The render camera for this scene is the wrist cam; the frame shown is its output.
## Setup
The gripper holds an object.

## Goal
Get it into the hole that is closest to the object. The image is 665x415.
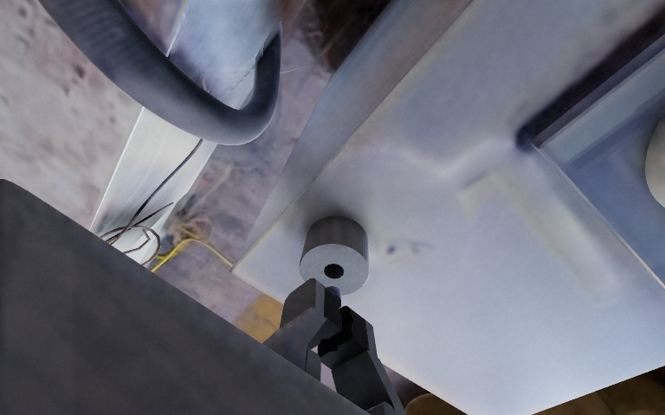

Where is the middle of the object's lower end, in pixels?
[332, 292]
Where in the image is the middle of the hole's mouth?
[333, 271]
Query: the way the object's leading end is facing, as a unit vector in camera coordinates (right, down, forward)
[0.04, -0.50, 0.87]
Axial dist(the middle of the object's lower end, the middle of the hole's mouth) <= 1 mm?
no
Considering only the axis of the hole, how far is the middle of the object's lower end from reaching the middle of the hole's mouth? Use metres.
0.0154 m
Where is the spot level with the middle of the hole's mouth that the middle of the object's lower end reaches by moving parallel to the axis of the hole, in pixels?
[334, 268]
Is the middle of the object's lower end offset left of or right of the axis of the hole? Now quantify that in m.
right, 0.0002 m
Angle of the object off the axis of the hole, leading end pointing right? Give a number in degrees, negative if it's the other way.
-2
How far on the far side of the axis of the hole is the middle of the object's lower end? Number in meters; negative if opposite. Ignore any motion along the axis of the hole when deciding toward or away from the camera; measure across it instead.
-0.0017
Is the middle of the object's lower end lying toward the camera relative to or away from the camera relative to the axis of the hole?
toward
